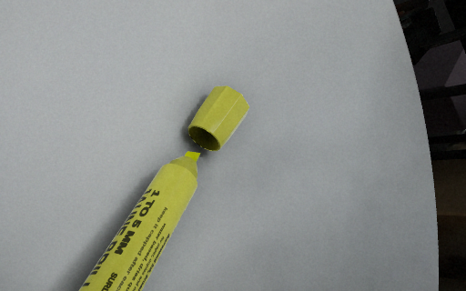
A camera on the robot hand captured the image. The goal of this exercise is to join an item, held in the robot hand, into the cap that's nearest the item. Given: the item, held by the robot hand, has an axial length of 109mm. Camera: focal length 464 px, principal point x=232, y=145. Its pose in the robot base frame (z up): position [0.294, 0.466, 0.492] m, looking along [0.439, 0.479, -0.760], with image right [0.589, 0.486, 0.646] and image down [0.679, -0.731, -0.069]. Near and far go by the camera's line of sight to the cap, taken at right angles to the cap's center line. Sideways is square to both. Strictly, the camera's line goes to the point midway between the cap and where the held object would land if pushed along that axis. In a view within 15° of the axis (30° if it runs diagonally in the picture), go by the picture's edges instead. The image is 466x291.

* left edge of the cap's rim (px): x=189, y=128
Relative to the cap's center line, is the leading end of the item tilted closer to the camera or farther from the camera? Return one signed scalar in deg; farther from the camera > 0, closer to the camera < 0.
14
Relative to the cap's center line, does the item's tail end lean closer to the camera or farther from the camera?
closer
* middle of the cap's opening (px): x=203, y=138
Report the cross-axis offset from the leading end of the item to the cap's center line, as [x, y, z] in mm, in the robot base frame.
[-0.3, 0.0, -0.7]
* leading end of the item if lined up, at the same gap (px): x=194, y=151
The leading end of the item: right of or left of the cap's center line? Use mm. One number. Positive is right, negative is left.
0.5
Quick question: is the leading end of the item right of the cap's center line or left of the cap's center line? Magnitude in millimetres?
right, 0.5 mm
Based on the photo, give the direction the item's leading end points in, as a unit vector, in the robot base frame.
[0.05, 0.97, -0.25]
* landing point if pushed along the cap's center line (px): x=205, y=139
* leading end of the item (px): x=196, y=151
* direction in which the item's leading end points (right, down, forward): [0.34, -0.65, 0.67]
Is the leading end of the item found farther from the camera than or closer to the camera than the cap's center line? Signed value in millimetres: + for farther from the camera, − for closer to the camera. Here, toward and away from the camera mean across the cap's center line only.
-0.5
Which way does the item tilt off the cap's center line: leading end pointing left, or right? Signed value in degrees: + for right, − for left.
-4
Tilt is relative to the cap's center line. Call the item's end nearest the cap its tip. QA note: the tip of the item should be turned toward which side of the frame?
Right
